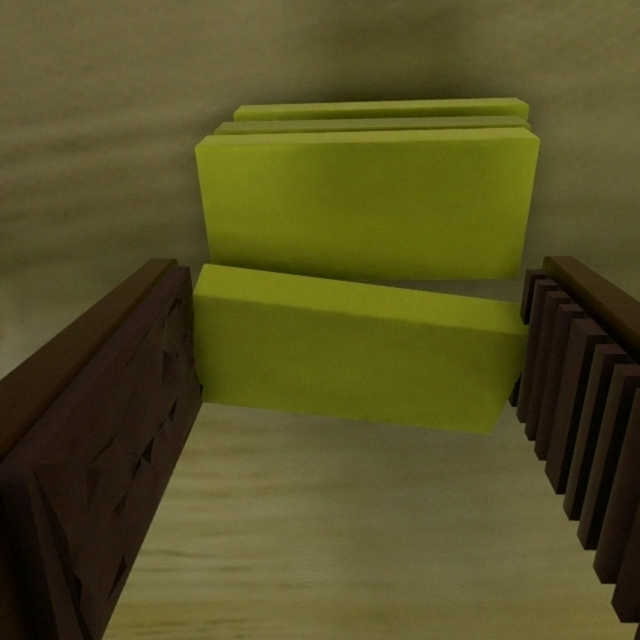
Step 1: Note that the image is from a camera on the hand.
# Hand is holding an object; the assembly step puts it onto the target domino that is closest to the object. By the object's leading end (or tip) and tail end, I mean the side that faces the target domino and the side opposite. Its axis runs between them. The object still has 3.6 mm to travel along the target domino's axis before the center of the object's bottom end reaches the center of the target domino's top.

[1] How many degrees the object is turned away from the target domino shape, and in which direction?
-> 10° clockwise
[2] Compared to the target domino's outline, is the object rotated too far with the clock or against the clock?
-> with
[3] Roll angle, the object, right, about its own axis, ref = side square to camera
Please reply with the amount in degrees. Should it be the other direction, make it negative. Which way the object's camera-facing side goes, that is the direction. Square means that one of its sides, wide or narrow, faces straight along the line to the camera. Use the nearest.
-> 11
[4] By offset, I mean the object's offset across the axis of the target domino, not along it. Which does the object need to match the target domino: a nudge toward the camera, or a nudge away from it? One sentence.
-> It needs a nudge toward the camera.
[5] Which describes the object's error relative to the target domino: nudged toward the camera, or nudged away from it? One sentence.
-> It's nudged away from the camera.
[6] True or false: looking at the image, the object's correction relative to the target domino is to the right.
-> True
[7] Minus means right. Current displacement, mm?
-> 2 mm
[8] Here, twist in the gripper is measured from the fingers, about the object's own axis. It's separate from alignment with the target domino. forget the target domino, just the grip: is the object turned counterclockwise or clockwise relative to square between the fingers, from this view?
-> clockwise
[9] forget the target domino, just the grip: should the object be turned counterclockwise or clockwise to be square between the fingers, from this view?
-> counterclockwise
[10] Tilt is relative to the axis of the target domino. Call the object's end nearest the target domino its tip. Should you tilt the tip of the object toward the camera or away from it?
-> away
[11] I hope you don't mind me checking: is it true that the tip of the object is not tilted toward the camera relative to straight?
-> No
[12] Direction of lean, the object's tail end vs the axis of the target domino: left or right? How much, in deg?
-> 0 degrees
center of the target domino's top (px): (364, 216)
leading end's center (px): (355, 337)
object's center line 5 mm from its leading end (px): (355, 360)
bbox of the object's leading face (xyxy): [203, 262, 525, 400]
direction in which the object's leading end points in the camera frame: [0.03, -0.62, 0.78]
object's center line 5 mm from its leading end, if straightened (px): (355, 355)
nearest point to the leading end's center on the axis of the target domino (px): (365, 225)
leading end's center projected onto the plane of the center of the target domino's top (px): (354, 325)
